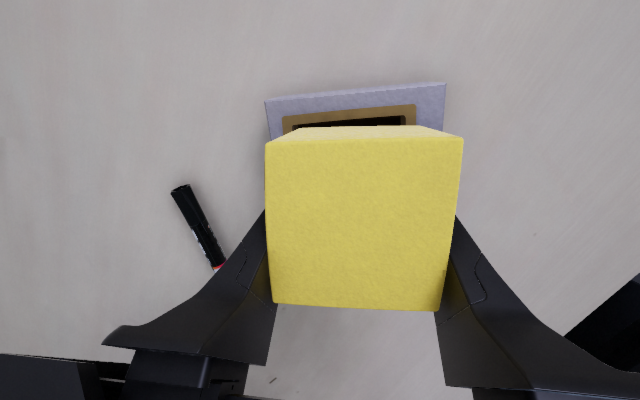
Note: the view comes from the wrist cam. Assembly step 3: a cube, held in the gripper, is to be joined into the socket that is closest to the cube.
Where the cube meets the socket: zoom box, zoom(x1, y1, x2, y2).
zoom(270, 90, 520, 340)
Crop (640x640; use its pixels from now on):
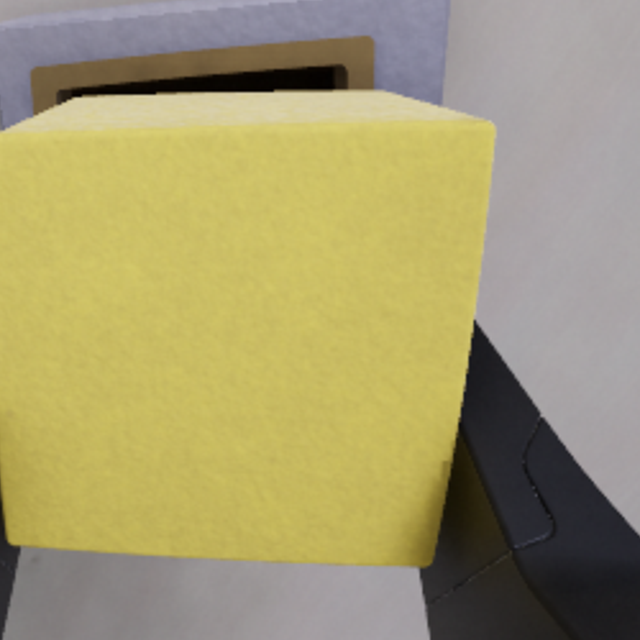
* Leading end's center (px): [221, 244]
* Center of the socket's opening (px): [203, 215]
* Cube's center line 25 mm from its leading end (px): [221, 284]
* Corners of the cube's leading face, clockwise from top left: [65, 95], [392, 89], [364, 382], [80, 372]
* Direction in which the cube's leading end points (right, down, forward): [0.13, -0.33, 0.94]
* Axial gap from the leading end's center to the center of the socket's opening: 16.7 mm
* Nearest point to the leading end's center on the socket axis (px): [202, 241]
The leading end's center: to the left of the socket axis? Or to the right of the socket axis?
Right
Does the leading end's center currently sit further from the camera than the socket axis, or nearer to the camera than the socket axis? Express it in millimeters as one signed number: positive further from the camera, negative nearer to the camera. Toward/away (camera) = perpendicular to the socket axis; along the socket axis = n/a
0.7
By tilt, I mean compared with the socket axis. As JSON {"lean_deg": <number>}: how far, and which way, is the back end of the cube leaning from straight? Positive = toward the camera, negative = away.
{"lean_deg": 5}
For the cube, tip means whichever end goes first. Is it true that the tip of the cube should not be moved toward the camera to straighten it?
No
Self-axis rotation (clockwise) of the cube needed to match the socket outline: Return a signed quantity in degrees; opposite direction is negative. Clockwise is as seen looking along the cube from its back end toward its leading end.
-3
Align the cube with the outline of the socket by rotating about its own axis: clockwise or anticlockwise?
Anticlockwise
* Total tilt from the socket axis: 5°
